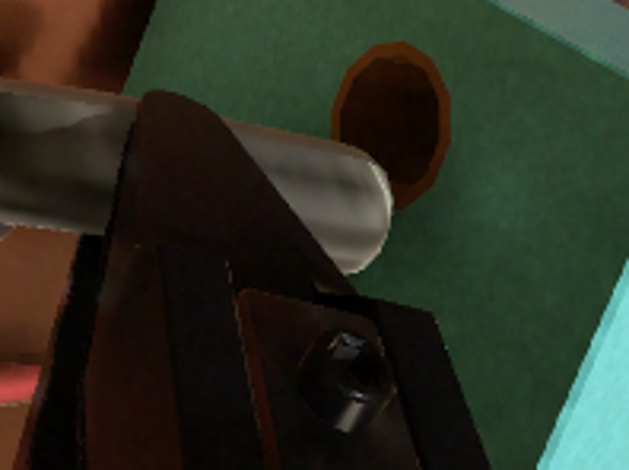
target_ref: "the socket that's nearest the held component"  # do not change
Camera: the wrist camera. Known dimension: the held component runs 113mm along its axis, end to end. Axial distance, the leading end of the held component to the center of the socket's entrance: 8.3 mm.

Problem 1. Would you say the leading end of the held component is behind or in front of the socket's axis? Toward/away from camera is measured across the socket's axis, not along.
in front
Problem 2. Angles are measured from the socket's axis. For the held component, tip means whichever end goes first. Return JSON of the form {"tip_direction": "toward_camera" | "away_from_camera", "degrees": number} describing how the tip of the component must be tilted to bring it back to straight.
{"tip_direction": "away_from_camera", "degrees": 12.0}
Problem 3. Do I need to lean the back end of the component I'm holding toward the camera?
Yes.
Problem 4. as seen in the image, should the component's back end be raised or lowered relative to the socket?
it should be lowered.
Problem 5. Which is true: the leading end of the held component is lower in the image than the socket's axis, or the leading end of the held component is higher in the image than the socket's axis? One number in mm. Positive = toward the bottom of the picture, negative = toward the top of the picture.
9.3
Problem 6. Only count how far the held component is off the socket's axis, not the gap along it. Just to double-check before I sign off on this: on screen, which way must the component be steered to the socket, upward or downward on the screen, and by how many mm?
Upward, 9.3 mm
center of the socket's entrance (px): [387, 124]
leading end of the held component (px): [368, 215]
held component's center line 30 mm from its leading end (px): [88, 159]
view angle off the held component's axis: 56.7°
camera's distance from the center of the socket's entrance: 13.8 cm
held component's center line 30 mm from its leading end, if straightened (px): [116, 194]
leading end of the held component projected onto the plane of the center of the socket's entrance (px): [425, 220]
